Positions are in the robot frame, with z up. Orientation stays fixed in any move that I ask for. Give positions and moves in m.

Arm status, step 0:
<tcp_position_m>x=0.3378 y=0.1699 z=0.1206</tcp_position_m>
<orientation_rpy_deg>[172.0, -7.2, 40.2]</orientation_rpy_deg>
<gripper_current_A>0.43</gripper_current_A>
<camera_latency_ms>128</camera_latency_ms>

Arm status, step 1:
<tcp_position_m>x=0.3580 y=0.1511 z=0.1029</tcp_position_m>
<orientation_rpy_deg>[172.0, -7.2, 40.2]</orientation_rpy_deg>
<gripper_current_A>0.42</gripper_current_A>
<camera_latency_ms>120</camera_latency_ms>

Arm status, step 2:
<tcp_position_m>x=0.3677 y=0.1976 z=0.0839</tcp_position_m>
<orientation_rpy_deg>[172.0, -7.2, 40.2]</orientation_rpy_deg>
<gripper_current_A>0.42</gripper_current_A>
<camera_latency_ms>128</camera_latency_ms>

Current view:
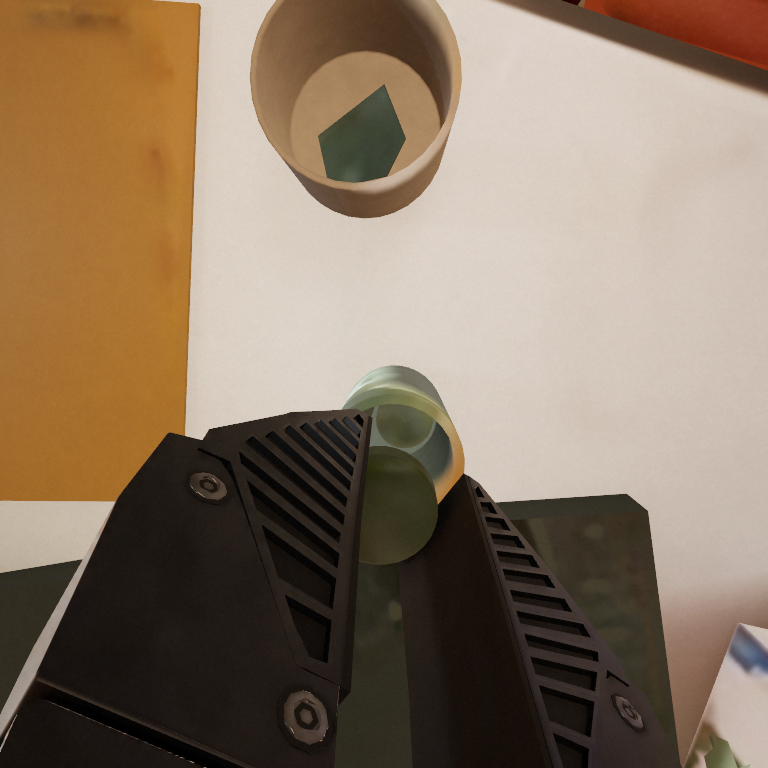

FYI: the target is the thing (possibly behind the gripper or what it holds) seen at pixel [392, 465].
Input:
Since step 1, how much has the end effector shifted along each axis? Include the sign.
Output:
x=0.0097 y=0.0465 z=-0.0190
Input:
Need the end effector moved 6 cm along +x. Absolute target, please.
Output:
x=0.4277 y=0.1976 z=0.0839
